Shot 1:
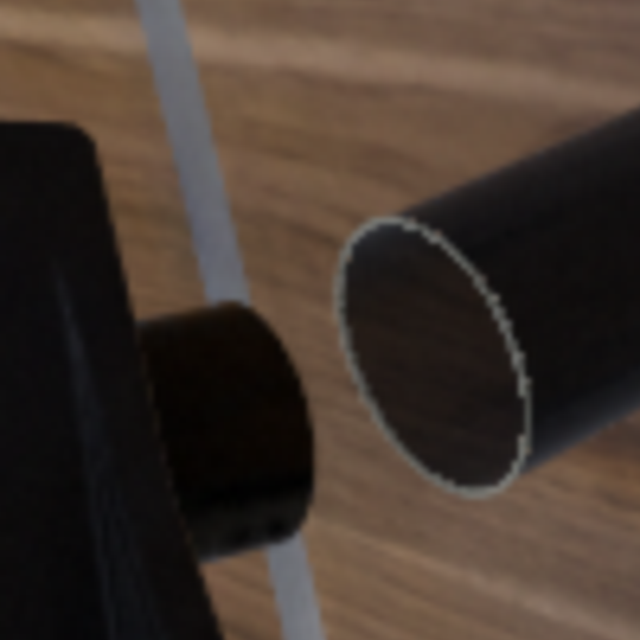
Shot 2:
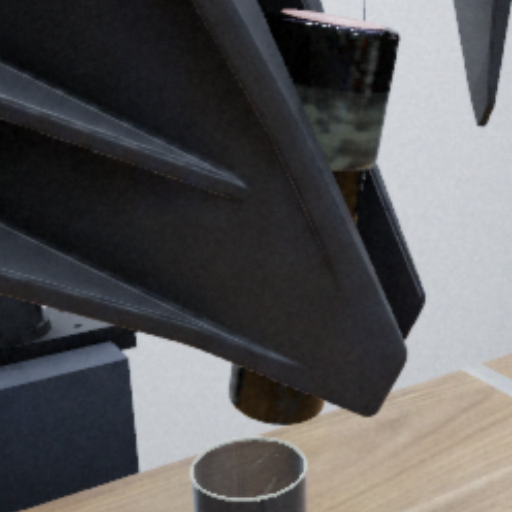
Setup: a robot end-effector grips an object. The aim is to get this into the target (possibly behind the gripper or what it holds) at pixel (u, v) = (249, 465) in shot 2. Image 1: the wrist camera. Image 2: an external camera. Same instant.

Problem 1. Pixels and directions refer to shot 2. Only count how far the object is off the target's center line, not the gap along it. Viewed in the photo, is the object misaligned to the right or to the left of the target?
Right

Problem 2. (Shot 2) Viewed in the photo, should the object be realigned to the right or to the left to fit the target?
Left

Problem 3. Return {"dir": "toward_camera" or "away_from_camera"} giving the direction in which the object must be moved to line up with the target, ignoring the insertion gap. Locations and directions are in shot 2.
{"dir": "toward_camera"}

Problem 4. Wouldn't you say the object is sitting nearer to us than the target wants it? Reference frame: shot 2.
No

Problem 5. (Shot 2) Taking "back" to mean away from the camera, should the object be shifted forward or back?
forward

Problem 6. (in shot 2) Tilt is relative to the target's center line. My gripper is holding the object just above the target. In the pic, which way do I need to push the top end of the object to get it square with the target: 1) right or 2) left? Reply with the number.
2

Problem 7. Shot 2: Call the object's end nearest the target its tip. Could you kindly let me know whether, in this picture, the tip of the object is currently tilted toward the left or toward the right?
The tip is tilted toward the left.

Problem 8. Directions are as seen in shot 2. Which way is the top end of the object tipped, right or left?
It's tipped right.

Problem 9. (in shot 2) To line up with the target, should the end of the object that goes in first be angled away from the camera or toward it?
toward
